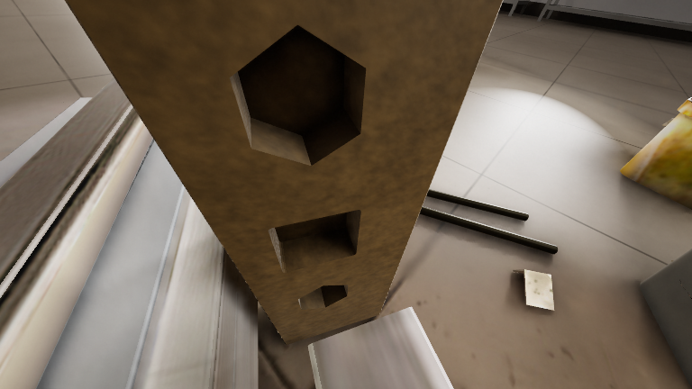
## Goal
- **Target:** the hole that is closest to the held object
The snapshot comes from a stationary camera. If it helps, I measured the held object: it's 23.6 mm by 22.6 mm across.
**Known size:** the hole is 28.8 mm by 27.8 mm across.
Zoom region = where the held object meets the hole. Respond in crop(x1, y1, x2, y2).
crop(190, 129, 450, 389)
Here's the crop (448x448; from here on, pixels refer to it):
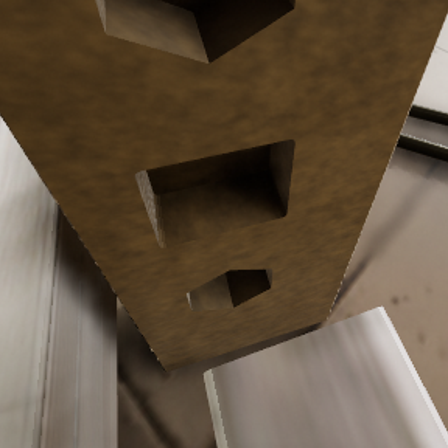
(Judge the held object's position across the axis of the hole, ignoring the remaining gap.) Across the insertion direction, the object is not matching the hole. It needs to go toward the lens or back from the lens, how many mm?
Back from the lens, 4.4 mm.
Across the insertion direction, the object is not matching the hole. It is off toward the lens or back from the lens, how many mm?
Toward the lens, 4.4 mm.
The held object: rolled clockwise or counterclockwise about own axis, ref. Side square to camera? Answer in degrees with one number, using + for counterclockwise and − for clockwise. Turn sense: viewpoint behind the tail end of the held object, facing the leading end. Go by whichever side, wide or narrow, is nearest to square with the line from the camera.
-9
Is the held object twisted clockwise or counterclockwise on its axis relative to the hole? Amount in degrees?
clockwise, 1°
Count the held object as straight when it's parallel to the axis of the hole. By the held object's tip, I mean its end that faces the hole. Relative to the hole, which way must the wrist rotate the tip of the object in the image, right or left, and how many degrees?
Right, 2 degrees
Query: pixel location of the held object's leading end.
(291,361)
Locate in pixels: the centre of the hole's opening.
(222,198)
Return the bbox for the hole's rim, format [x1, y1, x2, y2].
[133, 138, 295, 249]
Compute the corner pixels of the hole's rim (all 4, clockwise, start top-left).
(133,172), (295,138), (286,216), (160,249)
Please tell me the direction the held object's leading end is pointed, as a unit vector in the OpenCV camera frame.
[-0.32, -0.68, 0.66]
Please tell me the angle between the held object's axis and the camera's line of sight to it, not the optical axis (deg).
79°
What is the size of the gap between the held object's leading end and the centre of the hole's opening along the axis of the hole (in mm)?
31.8 mm
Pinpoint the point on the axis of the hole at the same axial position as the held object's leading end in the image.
(268,377)
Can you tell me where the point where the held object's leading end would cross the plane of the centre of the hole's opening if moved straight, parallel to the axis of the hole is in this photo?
(237,180)
